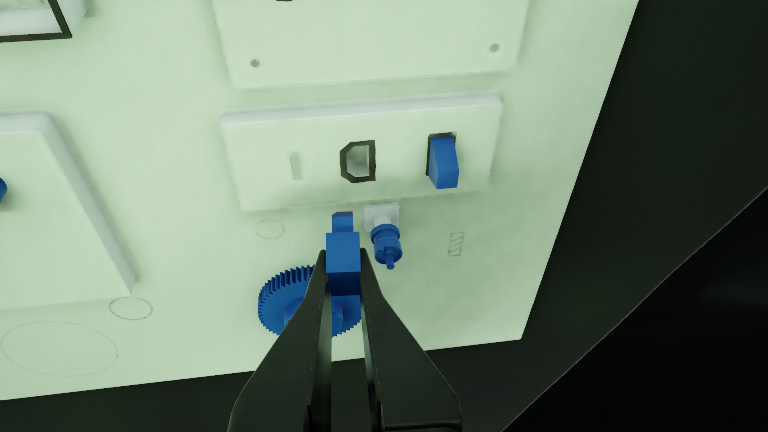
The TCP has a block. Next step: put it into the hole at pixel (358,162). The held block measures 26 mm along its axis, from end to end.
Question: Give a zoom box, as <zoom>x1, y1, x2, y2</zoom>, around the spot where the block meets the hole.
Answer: <zoom>200, 60, 420, 280</zoom>
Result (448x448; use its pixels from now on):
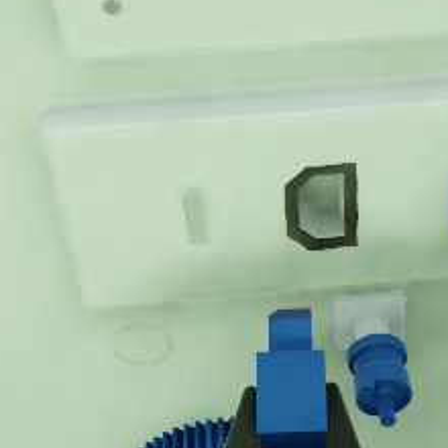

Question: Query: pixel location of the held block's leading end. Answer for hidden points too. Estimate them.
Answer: (290, 331)

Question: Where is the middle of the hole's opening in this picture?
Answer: (321, 208)

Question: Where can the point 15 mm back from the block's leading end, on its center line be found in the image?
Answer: (292, 401)

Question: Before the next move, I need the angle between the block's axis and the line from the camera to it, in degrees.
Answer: 59

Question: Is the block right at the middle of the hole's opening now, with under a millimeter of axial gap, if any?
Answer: No

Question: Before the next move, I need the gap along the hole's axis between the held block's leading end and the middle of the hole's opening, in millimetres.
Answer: 36.1

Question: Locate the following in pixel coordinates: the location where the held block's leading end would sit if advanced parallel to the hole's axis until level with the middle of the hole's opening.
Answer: (277, 211)

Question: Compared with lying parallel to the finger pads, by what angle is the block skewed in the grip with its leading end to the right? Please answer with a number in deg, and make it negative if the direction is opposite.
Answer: 0

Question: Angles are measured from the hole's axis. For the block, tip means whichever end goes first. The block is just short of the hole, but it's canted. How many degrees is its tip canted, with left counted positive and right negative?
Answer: -4°

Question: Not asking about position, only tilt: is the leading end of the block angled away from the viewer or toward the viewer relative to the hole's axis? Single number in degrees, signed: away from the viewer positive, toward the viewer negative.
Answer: -13

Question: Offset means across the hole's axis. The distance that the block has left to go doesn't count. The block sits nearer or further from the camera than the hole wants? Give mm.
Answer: Nearer, 0.9 mm.

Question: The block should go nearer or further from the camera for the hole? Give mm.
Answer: Further, 0.9 mm.
